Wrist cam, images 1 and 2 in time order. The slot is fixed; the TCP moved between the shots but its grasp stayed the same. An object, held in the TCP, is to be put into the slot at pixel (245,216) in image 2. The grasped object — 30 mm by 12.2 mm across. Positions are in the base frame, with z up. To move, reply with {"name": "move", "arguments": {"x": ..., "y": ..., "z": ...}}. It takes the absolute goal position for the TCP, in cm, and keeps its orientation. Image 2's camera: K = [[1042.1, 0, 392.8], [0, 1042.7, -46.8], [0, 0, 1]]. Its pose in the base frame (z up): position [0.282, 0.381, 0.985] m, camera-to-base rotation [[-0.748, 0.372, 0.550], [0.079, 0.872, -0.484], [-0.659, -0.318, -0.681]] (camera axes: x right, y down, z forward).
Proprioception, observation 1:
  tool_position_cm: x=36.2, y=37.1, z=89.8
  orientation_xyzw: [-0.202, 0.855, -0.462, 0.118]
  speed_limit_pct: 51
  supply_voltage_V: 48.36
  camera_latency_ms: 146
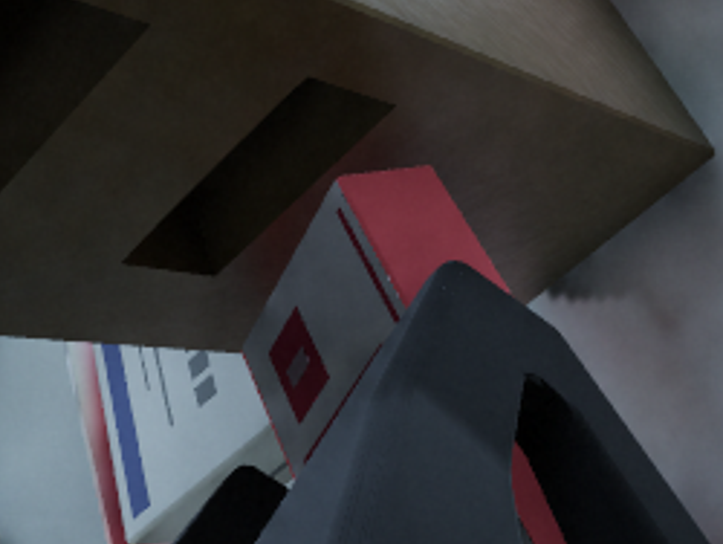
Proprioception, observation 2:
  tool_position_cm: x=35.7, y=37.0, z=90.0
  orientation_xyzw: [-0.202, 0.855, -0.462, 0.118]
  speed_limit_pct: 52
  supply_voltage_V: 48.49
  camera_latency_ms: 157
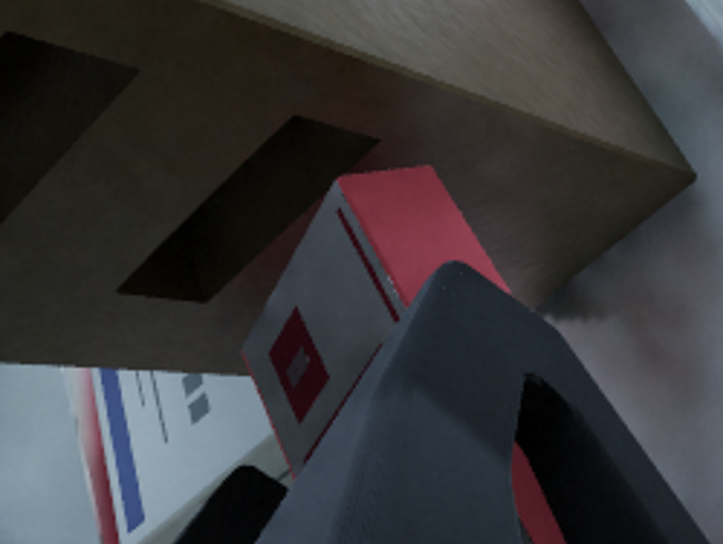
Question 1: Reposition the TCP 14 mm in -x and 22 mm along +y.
{"name": "move", "arguments": {"x": 34.3, "y": 39.2, "z": 90.0}}

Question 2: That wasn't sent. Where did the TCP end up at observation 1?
x=36.2, y=37.1, z=89.8

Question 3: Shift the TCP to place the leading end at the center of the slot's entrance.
{"name": "move", "arguments": {"x": 35.9, "y": 36.6, "z": 91.1}}
